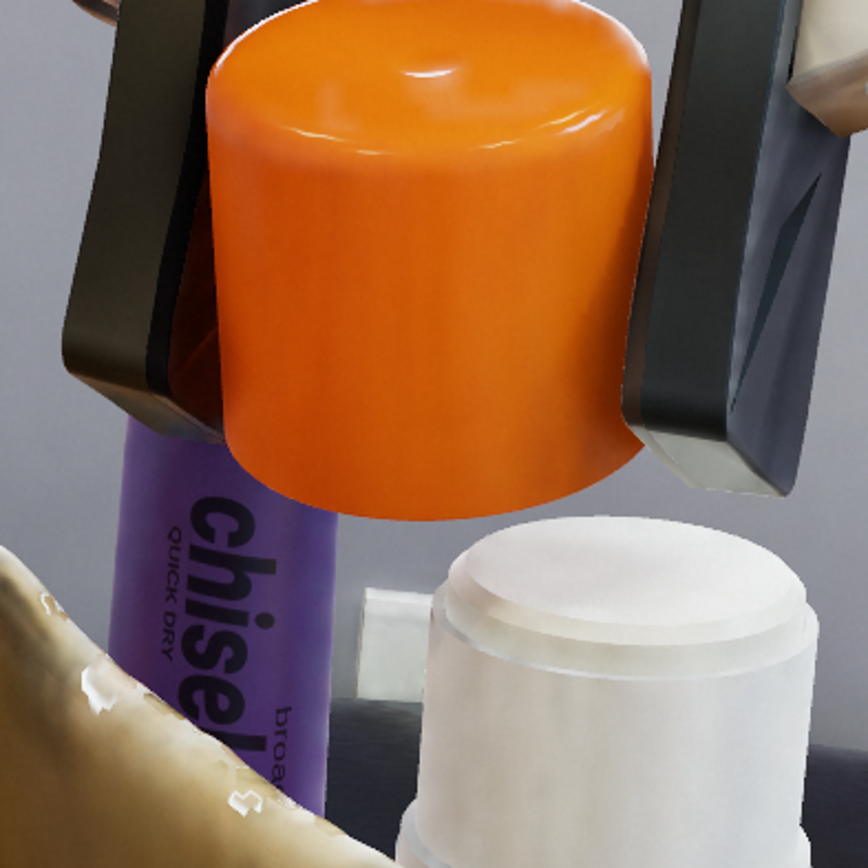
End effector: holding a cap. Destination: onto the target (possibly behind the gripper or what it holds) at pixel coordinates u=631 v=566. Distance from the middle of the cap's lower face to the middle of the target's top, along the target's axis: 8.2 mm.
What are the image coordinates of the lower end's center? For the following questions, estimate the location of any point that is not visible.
(443,420)
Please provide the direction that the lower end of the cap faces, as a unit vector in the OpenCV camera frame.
[0.02, 0.89, 0.45]
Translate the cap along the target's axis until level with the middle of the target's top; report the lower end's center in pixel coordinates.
(435,542)
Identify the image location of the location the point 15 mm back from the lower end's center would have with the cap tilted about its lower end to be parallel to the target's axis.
(457,193)
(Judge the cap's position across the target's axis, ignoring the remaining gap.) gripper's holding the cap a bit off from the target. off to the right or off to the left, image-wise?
to the left
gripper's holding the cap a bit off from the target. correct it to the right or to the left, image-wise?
to the right
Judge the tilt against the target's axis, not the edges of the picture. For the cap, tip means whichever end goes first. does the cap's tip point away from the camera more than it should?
yes
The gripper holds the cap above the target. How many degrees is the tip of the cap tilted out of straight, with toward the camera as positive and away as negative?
-9.7°
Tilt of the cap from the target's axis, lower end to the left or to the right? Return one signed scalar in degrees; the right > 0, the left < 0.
6.5
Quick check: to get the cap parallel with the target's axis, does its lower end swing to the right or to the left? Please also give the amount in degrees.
6.5 degrees left
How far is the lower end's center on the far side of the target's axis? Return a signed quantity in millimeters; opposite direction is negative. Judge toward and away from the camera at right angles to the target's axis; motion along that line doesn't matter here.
2.2
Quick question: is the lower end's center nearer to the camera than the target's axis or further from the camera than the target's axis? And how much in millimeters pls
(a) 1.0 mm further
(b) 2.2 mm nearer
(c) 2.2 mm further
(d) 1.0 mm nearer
c
